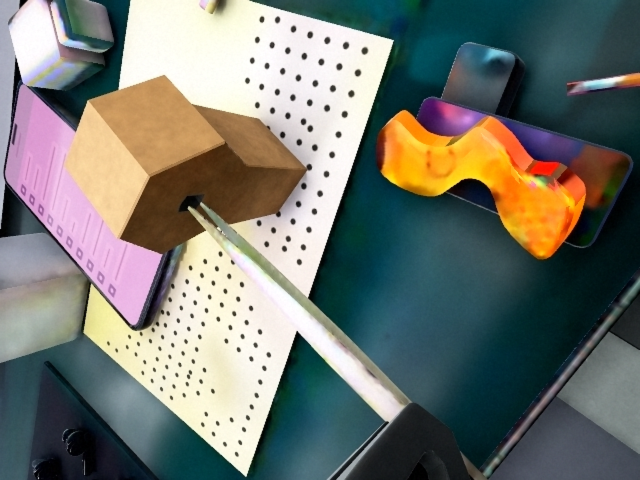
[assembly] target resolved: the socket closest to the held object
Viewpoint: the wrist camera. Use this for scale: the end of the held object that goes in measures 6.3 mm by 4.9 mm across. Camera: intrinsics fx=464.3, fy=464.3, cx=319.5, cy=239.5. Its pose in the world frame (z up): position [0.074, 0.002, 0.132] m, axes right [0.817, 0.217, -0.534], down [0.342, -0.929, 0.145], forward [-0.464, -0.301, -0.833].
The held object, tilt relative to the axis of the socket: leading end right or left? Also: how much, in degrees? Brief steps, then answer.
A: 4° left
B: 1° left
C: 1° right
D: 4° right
Leading end at [194, 204]
50 mm back along its center line: [305, 318]
If it were straight, that would be at [294, 325]
The difference has a component of 13.7 px right
At about 3.47 px/mm, that's 13.7 / 3.47 = 3.9 mm
Its tail end leans asin(3.9 / 50) = 4° that way, so its leading end points left
Answer: A
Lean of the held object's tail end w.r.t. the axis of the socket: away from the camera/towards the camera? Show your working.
Leading end at [194, 204]
50 mm back along its center line: [305, 318]
If it were straight, that would be at [294, 325]
The difference has a component of 3.7 px away from the camera
At about 0.65 px/mm, that's 3.7 / 0.65 = 5.7 mm
Its tail end leans asin(5.7 / 50) = 7° that way, so its leading end points towards the camera
Answer: Away
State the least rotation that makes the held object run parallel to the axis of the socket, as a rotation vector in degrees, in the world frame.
[-3, -7, 1]
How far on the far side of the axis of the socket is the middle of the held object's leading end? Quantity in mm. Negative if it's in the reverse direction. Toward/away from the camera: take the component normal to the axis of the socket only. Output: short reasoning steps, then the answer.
Leading end at [194, 204], socket at [191, 203]
Gap along the axis ≈ 1.5 mm
Pushed straight in, it lands at [192, 201]
Its miss has a component of 0.6 px towards the camera
Scale that way ≈ 1.63 px/mm
Offset = 0.6 / 1.63 = 0.4 mm
Answer: -0.4
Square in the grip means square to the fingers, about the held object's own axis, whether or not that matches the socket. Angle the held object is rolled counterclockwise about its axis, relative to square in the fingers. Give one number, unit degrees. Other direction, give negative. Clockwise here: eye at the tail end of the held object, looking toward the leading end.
1
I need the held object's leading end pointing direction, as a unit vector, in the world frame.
[-0.89, 0.44, 0.14]
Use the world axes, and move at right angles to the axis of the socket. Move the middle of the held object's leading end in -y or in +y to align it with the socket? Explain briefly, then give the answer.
Move right ≈ -0.6 mm, along [0.33, 0.70, -0.63]
Move away from the camera ≈ 0.4 mm, along [-0.27, -0.57, -0.78]
y: -0.6 × 0.7 + 0.4 × -0.57 = -0.6 mm
Answer: -y
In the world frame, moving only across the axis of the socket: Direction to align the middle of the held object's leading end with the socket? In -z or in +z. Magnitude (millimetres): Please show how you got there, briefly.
Move right ≈ -0.6 mm, along [0.33, 0.70, -0.63]
Move away from the camera ≈ 0.4 mm, along [-0.27, -0.57, -0.78]
z: -0.6 × -0.63 + 0.4 × -0.78 = 0.1 mm
Answer: +z, 0.1 mm
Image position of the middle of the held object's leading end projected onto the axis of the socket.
[193, 206]
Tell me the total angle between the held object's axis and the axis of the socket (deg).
8°
